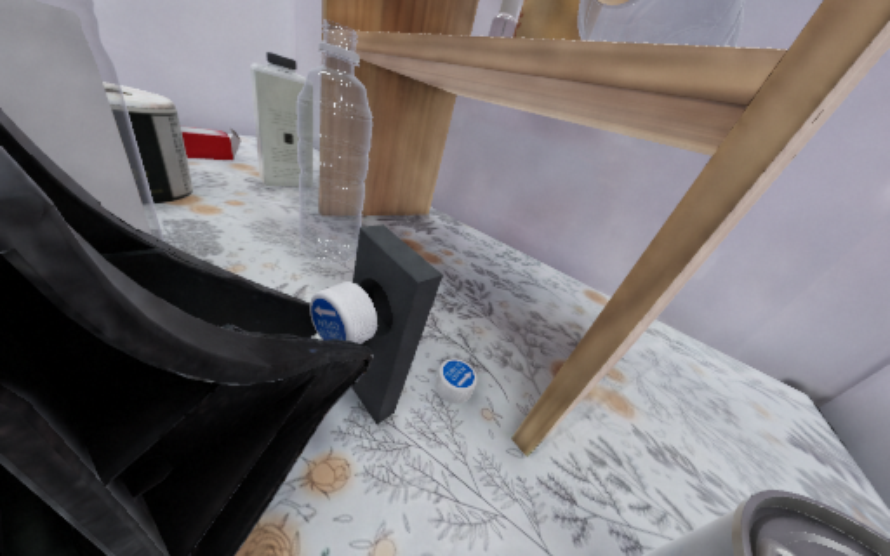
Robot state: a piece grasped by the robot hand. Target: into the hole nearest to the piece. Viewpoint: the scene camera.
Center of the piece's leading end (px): [356, 310]
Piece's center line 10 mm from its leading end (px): [338, 319]
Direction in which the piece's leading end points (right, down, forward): [0.56, -0.30, 0.77]
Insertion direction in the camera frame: [0.69, -0.22, 0.69]
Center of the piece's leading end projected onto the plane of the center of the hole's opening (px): [374, 304]
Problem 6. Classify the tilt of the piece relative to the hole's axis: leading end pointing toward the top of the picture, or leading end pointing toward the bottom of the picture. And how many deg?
7° up
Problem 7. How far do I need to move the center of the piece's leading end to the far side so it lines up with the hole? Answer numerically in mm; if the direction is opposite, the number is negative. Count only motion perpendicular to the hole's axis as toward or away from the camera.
1.1
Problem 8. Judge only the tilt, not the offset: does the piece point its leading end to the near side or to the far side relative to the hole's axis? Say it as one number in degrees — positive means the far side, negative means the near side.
7
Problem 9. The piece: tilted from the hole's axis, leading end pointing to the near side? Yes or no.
No
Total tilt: 10°
